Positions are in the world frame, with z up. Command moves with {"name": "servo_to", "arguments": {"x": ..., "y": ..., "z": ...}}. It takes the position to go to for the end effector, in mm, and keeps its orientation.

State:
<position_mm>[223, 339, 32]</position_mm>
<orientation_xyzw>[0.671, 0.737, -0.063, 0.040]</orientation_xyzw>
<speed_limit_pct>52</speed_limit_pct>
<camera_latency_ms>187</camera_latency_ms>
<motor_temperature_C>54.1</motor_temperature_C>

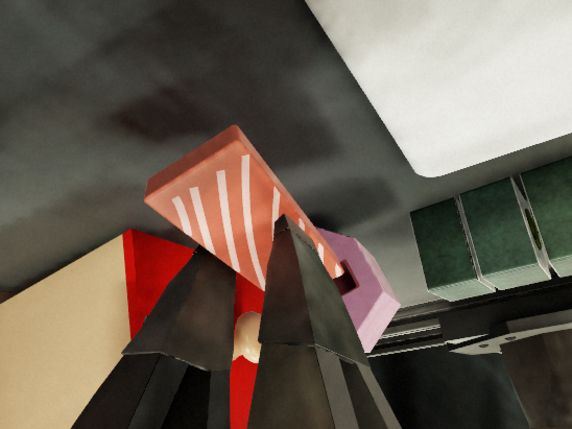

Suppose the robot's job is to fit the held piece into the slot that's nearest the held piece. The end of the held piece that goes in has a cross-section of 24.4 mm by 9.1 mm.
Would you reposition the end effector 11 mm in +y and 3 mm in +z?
{"name": "servo_to", "arguments": {"x": 223, "y": 350, "z": 35}}
